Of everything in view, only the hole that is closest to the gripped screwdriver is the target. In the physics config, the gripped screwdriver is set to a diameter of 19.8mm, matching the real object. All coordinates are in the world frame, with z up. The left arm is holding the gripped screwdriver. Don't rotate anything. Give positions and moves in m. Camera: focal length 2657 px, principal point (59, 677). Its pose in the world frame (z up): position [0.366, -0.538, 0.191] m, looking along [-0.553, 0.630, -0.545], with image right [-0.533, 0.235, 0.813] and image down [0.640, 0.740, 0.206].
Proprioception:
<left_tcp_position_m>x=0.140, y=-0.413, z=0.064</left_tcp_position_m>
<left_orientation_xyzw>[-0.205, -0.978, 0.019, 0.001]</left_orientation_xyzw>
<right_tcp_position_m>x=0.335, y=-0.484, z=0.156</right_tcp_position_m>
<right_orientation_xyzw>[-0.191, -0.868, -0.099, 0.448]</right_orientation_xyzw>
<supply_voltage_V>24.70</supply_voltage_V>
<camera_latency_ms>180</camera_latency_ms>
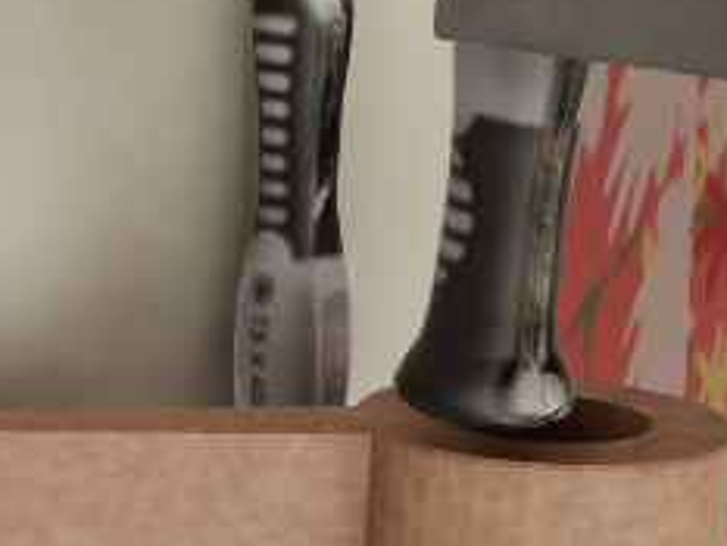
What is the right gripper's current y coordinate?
-0.484

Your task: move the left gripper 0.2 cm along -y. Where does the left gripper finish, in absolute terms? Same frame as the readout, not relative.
x=0.140, y=-0.415, z=0.064
